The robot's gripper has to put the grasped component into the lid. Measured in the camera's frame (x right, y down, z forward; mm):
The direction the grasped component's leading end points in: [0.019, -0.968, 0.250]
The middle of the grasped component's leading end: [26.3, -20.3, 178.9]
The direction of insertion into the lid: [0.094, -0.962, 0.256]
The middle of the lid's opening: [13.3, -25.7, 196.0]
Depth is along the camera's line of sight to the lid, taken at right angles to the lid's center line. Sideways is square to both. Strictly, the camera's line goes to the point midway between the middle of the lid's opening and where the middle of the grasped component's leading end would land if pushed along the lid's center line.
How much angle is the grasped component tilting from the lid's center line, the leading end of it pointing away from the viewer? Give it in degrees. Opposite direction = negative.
-1
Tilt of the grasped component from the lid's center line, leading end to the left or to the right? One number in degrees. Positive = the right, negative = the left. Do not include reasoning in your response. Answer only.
-4
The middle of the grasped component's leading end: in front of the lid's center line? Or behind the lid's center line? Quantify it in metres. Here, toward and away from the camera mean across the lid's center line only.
0.0140 m in front
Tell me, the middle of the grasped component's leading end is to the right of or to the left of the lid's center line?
right
